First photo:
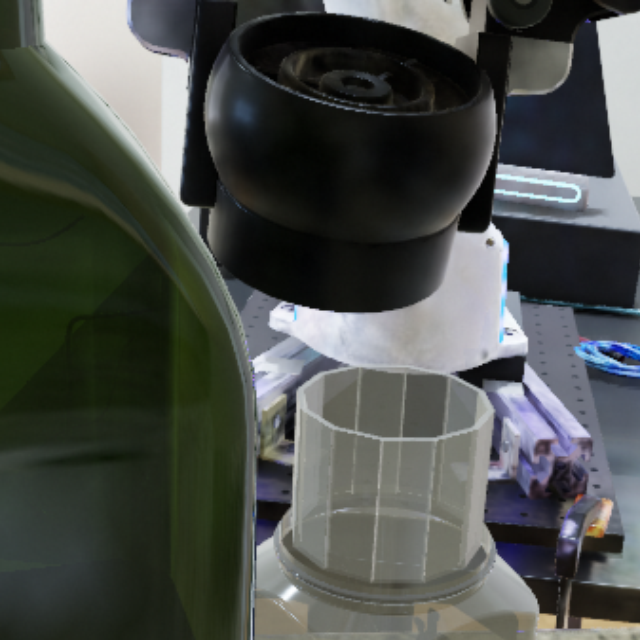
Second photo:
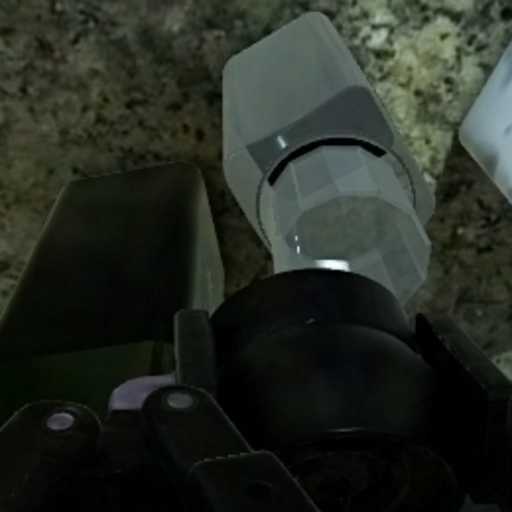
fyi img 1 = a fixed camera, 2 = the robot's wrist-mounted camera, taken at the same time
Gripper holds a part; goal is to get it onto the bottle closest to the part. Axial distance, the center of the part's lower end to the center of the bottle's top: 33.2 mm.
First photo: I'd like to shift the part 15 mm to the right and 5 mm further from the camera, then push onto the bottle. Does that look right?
No. Tilt the part's tail end 6° to the left and 13° further from the camera, pivoting on its leading end. Then make that move, and guide it straight on.
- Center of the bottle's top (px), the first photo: x=395, y=399
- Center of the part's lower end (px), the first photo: x=328, y=248
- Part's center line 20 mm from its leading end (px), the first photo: x=344, y=156
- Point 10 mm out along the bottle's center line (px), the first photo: x=398, y=355
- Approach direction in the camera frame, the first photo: [-0.07, 0.94, 0.34]
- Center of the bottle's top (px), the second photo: x=351, y=259
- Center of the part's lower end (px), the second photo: x=303, y=341
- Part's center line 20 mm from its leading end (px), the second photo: x=319, y=417
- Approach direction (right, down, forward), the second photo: [0.07, -0.38, 0.92]
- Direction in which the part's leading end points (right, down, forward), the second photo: [-0.01, -0.59, 0.81]
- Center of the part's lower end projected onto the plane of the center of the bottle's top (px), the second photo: x=291, y=266
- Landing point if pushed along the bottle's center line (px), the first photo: x=320, y=404
